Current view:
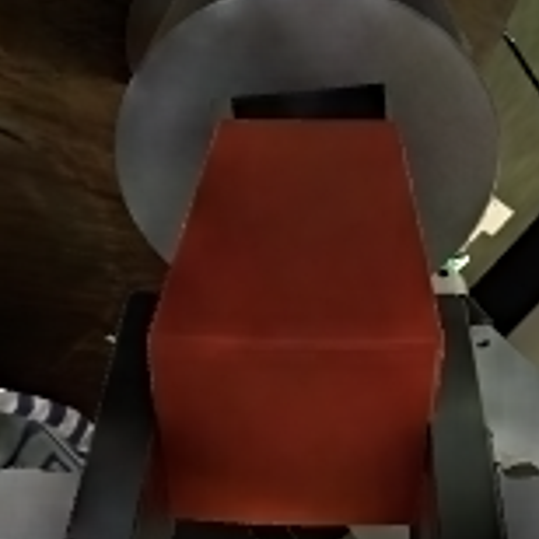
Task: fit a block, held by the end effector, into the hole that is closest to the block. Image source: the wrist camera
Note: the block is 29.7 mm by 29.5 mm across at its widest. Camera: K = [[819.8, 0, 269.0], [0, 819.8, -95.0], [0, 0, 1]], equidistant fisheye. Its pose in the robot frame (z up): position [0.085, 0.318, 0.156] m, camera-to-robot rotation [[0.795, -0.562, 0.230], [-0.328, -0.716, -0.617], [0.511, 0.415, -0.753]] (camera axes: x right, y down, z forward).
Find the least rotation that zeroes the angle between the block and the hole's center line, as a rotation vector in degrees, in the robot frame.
[4, -1, 3]
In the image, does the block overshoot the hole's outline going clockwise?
Yes.
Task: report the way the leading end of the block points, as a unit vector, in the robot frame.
[0.35, -0.54, -0.76]
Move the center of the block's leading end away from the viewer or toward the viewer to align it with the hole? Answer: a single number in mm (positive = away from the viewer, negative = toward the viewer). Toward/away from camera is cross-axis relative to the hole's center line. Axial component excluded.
2.1
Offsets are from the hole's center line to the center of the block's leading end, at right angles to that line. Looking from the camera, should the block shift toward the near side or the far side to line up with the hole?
Far side
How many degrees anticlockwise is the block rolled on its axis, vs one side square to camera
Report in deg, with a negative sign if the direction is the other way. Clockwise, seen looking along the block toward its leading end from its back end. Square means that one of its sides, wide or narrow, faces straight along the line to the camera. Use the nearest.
2
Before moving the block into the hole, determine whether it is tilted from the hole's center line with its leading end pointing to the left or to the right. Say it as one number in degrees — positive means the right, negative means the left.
0
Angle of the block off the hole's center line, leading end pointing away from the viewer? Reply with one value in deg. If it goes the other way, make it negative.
5
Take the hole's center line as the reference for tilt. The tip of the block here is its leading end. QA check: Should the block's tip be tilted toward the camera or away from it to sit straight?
The tip should be tilted 5° toward the camera.
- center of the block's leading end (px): [306, 197]
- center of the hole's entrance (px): [307, 169]
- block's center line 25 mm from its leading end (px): [302, 277]
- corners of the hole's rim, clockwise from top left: [207, 98], [388, 82], [399, 232], [232, 245]
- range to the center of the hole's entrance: 15.3 cm
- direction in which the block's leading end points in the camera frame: [0.07, -0.13, 0.99]
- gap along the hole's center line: 13.2 mm
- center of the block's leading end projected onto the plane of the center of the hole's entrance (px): [308, 159]
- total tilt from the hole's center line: 5°
